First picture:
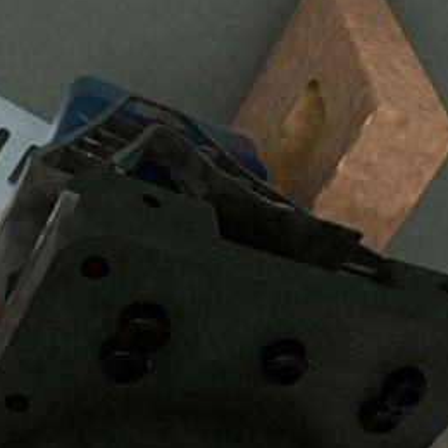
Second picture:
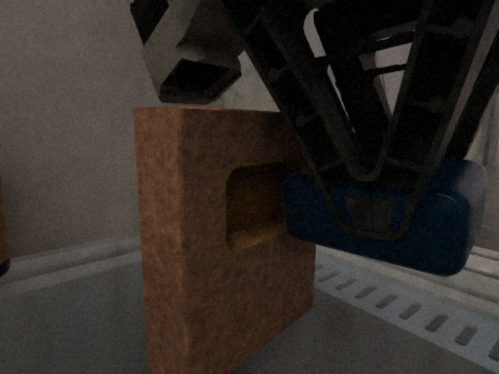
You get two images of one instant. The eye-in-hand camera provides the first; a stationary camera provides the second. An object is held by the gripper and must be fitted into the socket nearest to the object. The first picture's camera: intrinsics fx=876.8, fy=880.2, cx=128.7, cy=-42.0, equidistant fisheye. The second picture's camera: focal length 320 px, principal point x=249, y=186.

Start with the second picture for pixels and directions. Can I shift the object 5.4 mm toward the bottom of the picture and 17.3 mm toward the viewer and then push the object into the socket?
No. Roll the object 9° clockwise, as seen from its back end. Then make that move, and slide it straight in.
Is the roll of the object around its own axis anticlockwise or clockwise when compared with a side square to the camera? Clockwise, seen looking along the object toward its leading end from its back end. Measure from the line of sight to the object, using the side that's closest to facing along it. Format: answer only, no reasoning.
Anticlockwise
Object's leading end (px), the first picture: x=237, y=217
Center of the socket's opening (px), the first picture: x=281, y=162
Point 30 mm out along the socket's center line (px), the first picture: x=165, y=116
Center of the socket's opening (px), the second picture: x=269, y=201
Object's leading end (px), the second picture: x=307, y=192
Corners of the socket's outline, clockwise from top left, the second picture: x=225, y=168, x=304, y=158, x=301, y=225, x=225, y=256
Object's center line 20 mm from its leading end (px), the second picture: x=362, y=200
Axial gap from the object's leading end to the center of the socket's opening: 2.7 mm
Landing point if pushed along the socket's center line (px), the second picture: x=300, y=191
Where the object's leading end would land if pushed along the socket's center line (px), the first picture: x=246, y=220
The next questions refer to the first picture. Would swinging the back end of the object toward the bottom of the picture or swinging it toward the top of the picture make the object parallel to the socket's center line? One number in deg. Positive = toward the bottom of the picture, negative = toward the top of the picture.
-1
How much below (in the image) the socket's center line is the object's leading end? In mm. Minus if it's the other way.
16.0
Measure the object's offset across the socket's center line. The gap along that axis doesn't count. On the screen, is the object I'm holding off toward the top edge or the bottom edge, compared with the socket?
bottom
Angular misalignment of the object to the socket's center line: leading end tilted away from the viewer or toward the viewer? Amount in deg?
1° away
